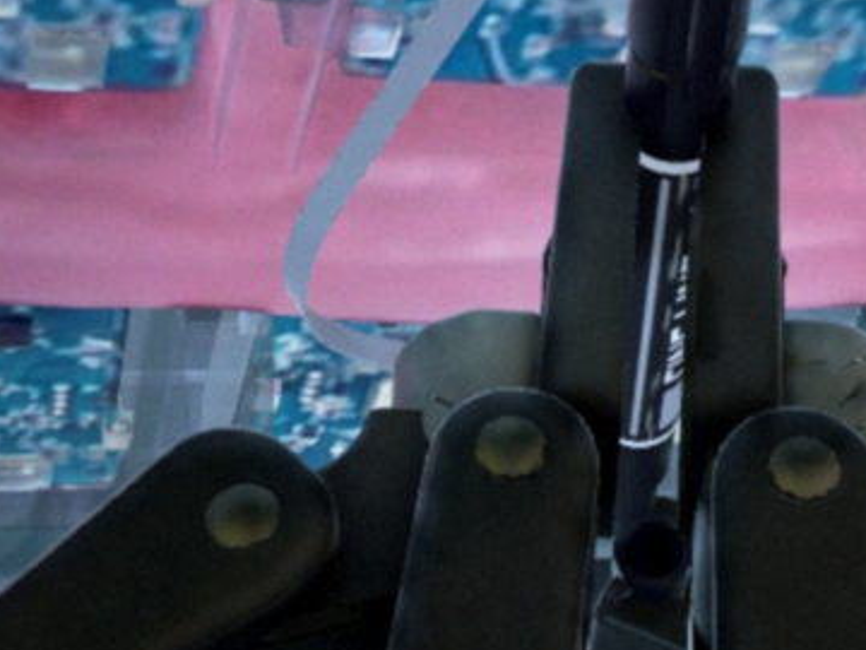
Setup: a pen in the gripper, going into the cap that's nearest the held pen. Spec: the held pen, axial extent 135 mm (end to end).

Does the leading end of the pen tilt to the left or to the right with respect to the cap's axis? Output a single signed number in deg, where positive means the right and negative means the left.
0
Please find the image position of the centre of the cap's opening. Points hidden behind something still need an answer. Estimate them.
[653, 549]
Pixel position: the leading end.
[620, 542]
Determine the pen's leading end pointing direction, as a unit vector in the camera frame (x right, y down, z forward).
[-0.06, 0.58, 0.81]
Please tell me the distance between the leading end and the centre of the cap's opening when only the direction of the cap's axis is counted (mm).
0.8
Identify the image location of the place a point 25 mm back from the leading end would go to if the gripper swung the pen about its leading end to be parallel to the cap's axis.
[630, 463]
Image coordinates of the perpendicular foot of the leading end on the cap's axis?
[653, 547]
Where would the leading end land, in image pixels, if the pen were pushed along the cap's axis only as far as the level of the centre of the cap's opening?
[620, 544]
